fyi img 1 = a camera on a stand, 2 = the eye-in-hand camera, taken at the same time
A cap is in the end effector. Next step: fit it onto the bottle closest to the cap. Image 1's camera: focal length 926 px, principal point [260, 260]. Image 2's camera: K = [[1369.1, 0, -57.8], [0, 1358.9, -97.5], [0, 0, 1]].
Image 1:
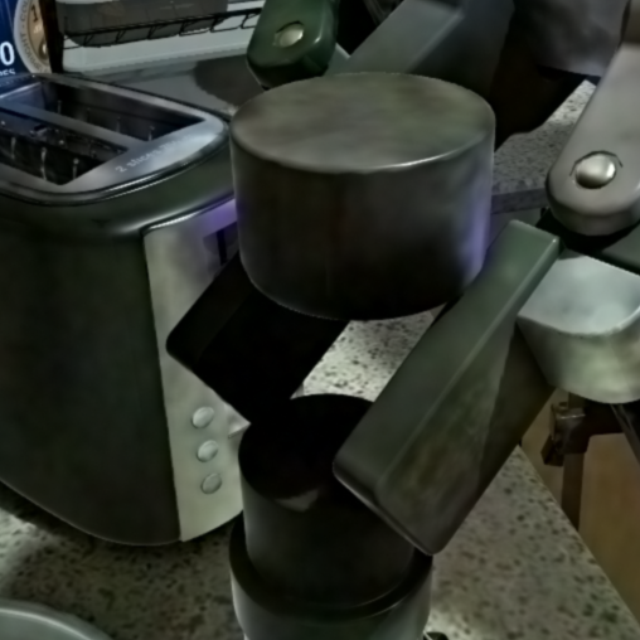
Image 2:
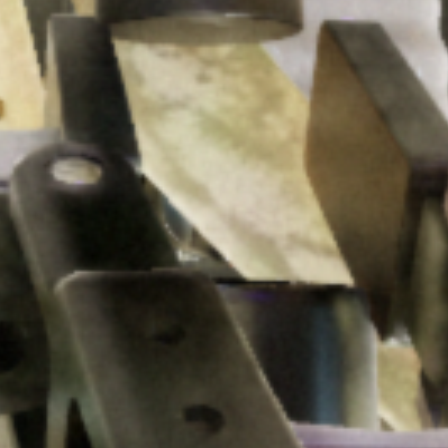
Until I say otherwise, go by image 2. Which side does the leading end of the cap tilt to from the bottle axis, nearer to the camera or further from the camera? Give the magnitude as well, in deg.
0°

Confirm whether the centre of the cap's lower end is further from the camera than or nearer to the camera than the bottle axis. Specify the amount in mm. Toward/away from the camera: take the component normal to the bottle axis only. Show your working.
Image 2: leading end at [230, 281], bottle at [198, 32]
Image 1: leading end at [362, 258], bottle at [326, 446]
Let g be the gap along the axis, d the offset away from image 2's camera, and s the offset to the right in image 2
s ≈ 3.1 mm
In image 2 it looks 27.6 mm out along the axis: 0.99 g + 0.15 d = 27.6
In image 1 it looks 22.8 mm out along the axis: 0.75 g - 0.52 d - 0.4 s = 22.8
Solving: g = 28.6 mm, d = -4.9 mm
=> Nearer, 4.9 mm
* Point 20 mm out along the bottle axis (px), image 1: [322, 325]
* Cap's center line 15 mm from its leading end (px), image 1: [360, 146]
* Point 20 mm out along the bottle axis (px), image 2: [201, 202]
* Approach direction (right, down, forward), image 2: [0.03, -0.97, 0.24]
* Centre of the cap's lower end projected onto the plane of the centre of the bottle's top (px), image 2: [224, 26]
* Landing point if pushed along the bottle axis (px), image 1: [364, 436]
